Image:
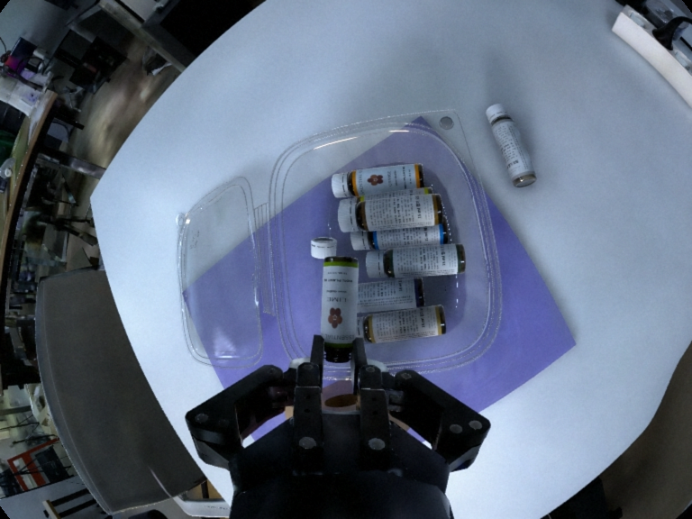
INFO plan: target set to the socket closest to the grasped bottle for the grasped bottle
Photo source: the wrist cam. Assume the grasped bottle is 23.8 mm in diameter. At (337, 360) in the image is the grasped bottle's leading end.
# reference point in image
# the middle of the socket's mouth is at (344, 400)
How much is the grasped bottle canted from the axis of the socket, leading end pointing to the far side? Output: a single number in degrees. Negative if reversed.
3
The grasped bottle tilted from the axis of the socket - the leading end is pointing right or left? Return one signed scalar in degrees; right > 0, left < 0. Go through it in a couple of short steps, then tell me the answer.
Leading end at (337, 360)
50 mm back along its center line: (340, 287)
If it were straight, that would be at (325, 288)
The difference has a component of 14.1 px right
At about 1.48 px/mm, that's 14.1 / 1.48 = 9.5 mm
Its back end leans asin(9.5 / 50) = 11° that way, so its leading end points left
So: -11
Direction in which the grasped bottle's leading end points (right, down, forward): [-0.04, 0.99, -0.12]
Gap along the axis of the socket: 27.8 mm
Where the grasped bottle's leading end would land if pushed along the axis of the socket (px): (343, 398)
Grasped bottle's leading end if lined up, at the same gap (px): (337, 361)
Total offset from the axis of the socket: 4.1 mm
